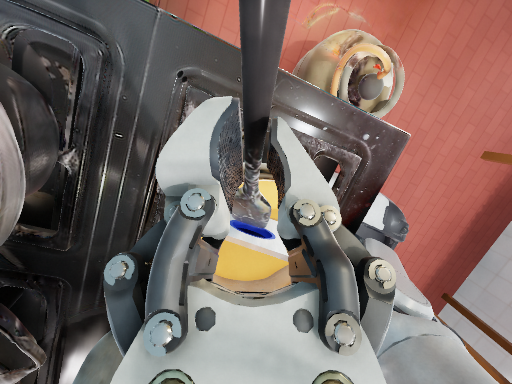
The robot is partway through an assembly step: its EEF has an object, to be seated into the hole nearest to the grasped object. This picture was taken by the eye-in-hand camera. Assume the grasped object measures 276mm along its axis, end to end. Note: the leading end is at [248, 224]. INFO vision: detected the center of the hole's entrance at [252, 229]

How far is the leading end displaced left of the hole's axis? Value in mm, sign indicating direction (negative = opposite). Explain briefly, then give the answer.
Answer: Leading end at [248, 224], hole at [252, 229]
Gap along the axis ≈ 1.8 mm
Pushed straight in, it lands at [248, 224]
Its miss has a component of 3.9 px left
Scale that way ≈ 0.94 px/mm
Offset = 3.9 / 0.94 = 4.1 mm
Final answer: +4.1

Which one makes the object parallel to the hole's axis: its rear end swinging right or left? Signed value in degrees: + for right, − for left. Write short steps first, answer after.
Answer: Leading end at [248, 224]
50 mm back along its center line: [250, 202]
If it were straight, that would be at [251, 212]
The difference has a component of 1.9 px left
At about 1.18 px/mm, that's 1.9 / 1.18 = 1.6 mm
Its rear end leans asin(1.6 / 50) = 2° that way, so its leading end points right
Final answer: +2

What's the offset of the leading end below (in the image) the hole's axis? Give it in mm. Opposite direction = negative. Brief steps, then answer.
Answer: Leading end at [248, 224], hole at [252, 229]
Gap along the axis ≈ 1.8 mm
Pushed straight in, it lands at [248, 224]
Its miss has a component of 4.9 px up in the image
Scale that way ≈ 0.94 px/mm
Offset = 4.9 / 0.94 = 5.2 mm
Final answer: -5.2

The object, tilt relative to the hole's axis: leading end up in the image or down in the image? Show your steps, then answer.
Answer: Leading end at [248, 224]
50 mm back along its center line: [250, 202]
If it were straight, that would be at [251, 212]
The difference has a component of 10.2 px up in the image
At about 1.14 px/mm, that's 10.2 / 1.14 = 8.9 mm
Its rear end leans asin(8.9 / 50) = 10° that way, so its leading end points down in the image
Final answer: down

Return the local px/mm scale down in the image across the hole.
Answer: 0.9

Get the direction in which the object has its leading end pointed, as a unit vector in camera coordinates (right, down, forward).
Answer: [-0.06, 0.50, 0.86]

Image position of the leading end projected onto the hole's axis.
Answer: [252, 229]
